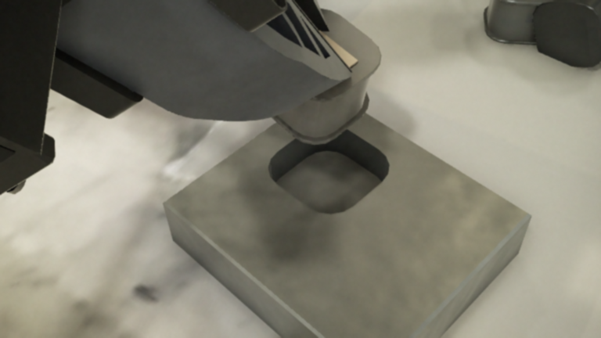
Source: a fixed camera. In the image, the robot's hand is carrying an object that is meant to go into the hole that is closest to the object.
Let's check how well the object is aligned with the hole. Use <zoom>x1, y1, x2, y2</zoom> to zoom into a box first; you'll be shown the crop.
<zoom>190, 20, 440, 270</zoom>
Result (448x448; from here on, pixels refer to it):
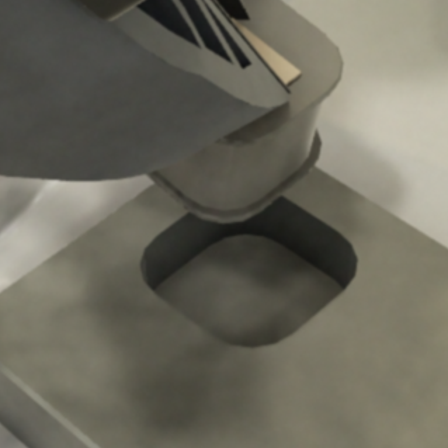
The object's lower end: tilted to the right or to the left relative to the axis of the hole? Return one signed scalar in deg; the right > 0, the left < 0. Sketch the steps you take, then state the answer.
Lower end at (221,141)
10 mm back along its center line: (227,100)
If it were straight, that would be at (220,92)
The difference has a component of 7.7 px to the right
At about 6.64 px/mm, that's 7.7 / 6.64 = 1.2 mm
Its upper end leans asin(1.2 / 10) = 7° that way, so its lower end points to the left
=> -7
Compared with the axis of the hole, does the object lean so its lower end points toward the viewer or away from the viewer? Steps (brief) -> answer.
If it were straight, the object would be seen about 48° from end-on
It's seen about 39° from end-on
Its upper end leans 48 - 39 = 9° toward the viewer, so its lower end points away from the viewer
=> away
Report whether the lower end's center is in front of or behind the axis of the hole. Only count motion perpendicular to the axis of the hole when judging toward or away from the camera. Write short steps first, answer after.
Lower end at (221,141), hole at (248,262)
Gap along the axis ≈ 24.6 mm
Pushed straight in, it lands at (222,248)
Its miss has a component of 13.9 px away from the viewer
Scale that way ≈ 4.32 px/mm
Offset = 13.9 / 4.32 = 3.2 mm
=> behind
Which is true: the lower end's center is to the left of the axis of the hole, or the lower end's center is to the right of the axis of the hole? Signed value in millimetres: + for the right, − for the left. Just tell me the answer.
-4.4
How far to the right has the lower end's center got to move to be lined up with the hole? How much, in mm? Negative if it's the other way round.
+4.4
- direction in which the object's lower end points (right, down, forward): [-0.09, 0.53, 0.84]
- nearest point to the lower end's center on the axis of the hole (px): (249,155)
